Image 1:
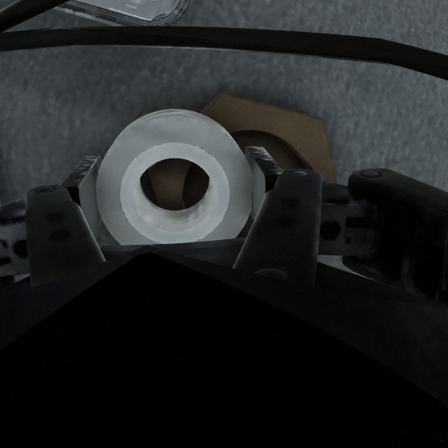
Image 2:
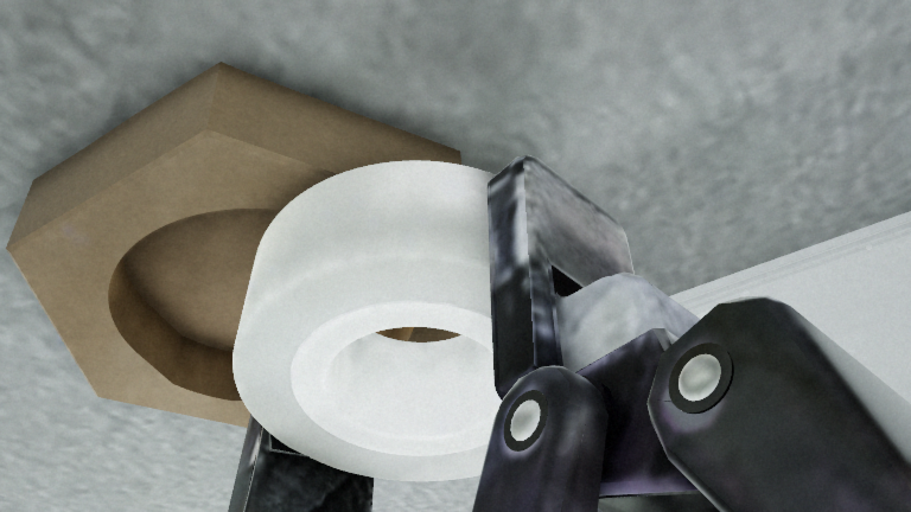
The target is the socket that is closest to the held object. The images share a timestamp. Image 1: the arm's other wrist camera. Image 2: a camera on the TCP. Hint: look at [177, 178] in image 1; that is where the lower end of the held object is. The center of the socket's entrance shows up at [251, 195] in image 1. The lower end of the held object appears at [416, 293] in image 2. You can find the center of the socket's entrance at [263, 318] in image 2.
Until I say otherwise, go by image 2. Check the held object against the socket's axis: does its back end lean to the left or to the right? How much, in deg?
Left, 4°
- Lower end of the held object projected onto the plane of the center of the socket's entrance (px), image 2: [414, 256]
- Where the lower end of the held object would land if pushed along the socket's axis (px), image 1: [177, 173]
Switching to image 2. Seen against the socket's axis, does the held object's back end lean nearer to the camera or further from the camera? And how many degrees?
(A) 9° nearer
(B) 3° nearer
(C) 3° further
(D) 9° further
B
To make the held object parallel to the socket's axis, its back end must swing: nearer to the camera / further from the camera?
Further
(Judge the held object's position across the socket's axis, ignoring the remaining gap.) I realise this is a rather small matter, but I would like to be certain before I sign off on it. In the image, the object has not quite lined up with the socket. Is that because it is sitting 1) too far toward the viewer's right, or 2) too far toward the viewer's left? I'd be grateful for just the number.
1
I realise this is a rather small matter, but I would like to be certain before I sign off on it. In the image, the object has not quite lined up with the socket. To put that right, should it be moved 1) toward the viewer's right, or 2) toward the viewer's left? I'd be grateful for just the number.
2
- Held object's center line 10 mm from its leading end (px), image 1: [177, 186]
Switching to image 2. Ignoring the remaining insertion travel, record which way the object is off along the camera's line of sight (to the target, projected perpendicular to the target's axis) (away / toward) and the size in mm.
Toward, 18.1 mm
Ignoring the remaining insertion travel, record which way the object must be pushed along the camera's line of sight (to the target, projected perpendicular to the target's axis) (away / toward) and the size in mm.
Away, 18.1 mm
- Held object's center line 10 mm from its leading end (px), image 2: [414, 339]
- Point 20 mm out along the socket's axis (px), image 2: [253, 413]
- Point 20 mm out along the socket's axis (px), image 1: [261, 209]
